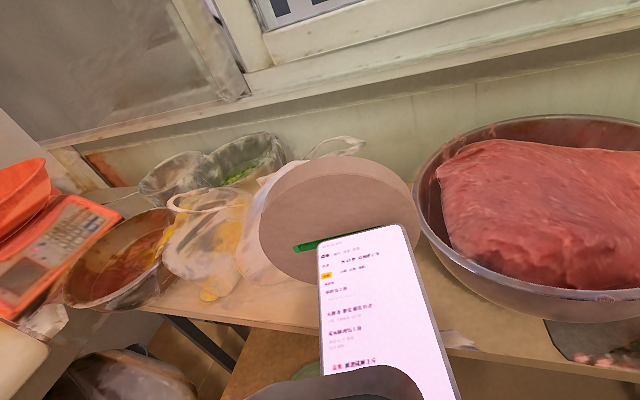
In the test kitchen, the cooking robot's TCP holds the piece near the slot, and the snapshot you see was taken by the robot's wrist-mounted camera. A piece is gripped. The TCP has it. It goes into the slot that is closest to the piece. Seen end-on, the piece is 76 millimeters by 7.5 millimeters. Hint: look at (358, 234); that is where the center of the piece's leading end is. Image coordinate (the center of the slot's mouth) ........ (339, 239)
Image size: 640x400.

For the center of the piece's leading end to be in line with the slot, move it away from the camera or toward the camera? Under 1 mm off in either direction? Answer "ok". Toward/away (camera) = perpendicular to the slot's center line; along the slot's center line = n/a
away
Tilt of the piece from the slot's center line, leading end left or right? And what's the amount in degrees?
1.4° left
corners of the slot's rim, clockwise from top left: (296, 245), (381, 225), (383, 232), (300, 251)
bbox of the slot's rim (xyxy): [296, 225, 383, 251]
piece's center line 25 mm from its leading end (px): (362, 257)
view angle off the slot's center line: 46.4°
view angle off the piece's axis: 47.7°
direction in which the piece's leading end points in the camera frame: [-0.04, -0.65, 0.76]
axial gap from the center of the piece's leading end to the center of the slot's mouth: 6.3 mm
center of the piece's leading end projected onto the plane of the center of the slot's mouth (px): (358, 228)
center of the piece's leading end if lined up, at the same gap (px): (339, 244)
